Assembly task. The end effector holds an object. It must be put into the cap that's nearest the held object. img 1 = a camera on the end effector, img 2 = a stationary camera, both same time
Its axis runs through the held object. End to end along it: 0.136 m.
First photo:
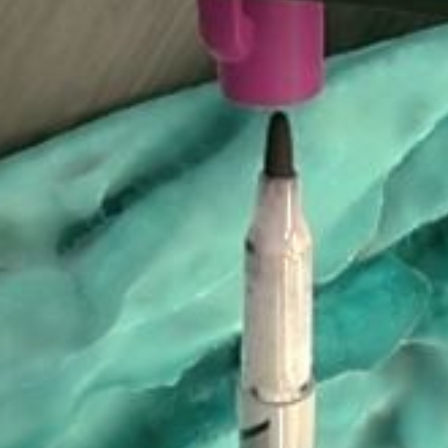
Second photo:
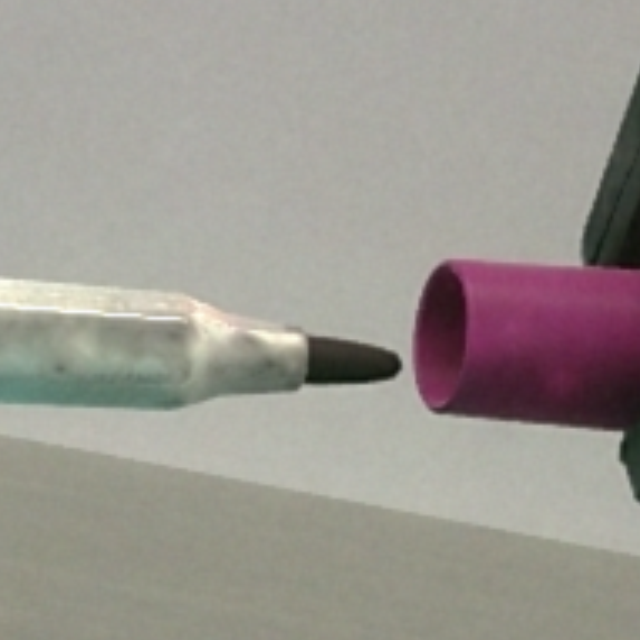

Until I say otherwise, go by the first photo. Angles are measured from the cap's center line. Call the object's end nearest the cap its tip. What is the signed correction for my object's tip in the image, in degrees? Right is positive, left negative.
-3.1°
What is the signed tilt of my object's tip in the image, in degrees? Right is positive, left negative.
3.1°
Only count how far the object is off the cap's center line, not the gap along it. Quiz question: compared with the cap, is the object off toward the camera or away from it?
Away from it
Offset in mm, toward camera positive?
-2.8 mm
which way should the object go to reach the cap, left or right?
left
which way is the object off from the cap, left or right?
right
